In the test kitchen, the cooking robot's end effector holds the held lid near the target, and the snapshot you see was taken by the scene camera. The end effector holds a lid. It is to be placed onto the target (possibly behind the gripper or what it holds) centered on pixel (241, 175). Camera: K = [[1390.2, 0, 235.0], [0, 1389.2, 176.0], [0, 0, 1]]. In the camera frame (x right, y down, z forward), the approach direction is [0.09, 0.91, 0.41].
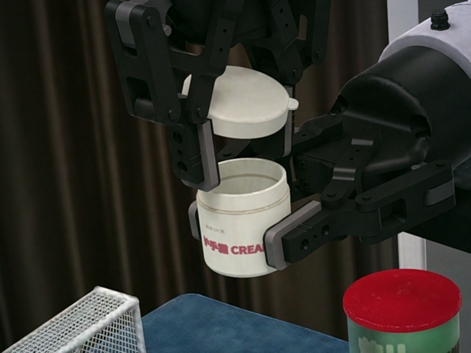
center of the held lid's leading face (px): [233, 109]
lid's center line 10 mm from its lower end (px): [236, 92]
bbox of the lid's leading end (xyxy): [180, 82, 286, 139]
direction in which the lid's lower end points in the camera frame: [-0.14, 0.82, 0.55]
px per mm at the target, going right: 2.0
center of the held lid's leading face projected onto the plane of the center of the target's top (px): [240, 175]

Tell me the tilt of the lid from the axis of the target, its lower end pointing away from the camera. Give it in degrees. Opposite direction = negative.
10
